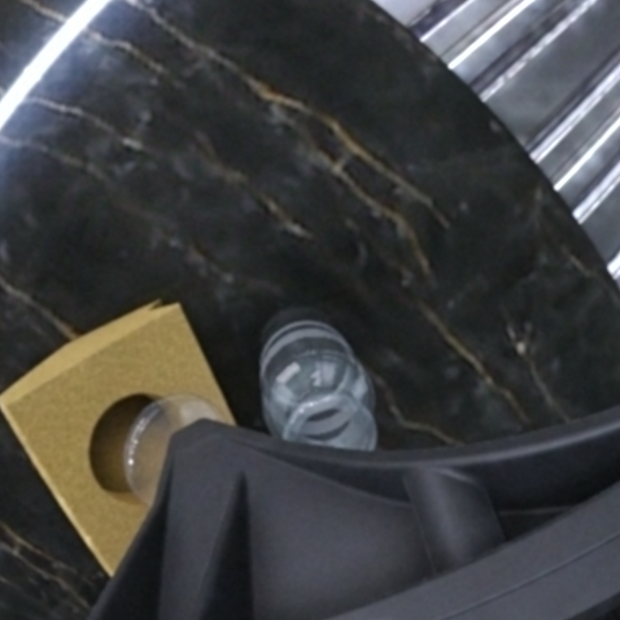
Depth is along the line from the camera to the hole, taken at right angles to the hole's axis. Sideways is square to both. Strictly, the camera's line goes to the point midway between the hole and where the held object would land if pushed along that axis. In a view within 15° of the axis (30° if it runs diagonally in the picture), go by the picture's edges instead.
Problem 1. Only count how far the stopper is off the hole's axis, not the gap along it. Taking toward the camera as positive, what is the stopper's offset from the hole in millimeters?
-1.8 mm

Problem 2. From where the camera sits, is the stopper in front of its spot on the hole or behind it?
behind

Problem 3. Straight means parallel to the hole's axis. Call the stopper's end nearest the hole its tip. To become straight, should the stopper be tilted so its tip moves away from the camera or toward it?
It should be tilted so its tip moves away from the camera.

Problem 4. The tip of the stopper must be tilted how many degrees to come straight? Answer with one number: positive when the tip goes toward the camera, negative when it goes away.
-6.3°

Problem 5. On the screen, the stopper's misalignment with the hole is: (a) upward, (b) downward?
(a) upward

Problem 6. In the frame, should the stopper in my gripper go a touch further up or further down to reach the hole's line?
down
